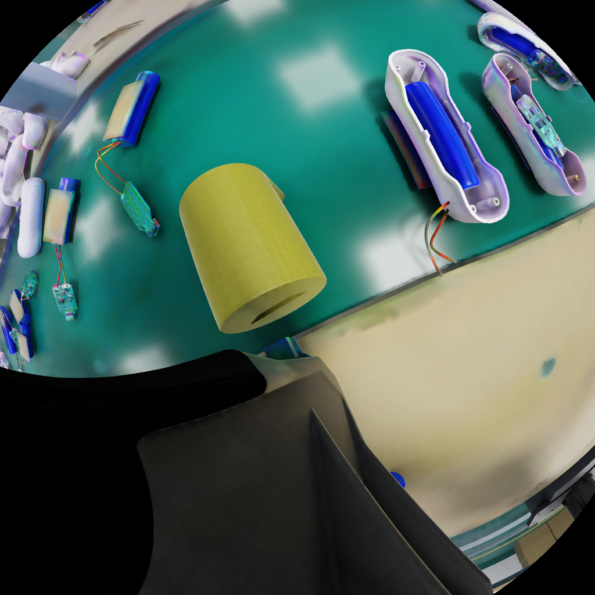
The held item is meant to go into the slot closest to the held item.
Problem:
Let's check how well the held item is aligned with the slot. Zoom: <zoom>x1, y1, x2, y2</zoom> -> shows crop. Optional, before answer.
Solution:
<zoom>200, 250, 340, 390</zoom>
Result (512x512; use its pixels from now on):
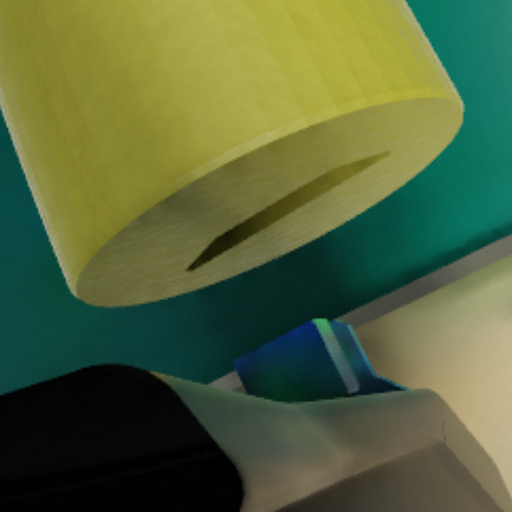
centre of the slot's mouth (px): (274, 212)
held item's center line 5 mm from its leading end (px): (304, 388)
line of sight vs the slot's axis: 76 deg
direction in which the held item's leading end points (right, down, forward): [-0.44, -0.87, 0.22]
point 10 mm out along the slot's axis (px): (325, 316)
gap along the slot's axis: 9 mm
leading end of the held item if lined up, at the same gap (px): (321, 309)
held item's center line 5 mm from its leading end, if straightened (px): (304, 388)
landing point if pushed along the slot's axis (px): (237, 249)

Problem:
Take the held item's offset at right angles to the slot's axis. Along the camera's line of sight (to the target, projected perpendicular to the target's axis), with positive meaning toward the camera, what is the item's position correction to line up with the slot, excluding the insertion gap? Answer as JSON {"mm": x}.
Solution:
{"mm": 7}

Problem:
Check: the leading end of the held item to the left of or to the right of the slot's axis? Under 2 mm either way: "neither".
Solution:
left

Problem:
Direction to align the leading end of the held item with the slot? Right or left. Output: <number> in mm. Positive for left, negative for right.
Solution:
-4

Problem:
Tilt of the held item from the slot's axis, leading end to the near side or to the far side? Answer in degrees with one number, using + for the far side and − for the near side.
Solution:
-1

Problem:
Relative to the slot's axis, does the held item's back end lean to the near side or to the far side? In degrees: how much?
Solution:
far side, 1 deg
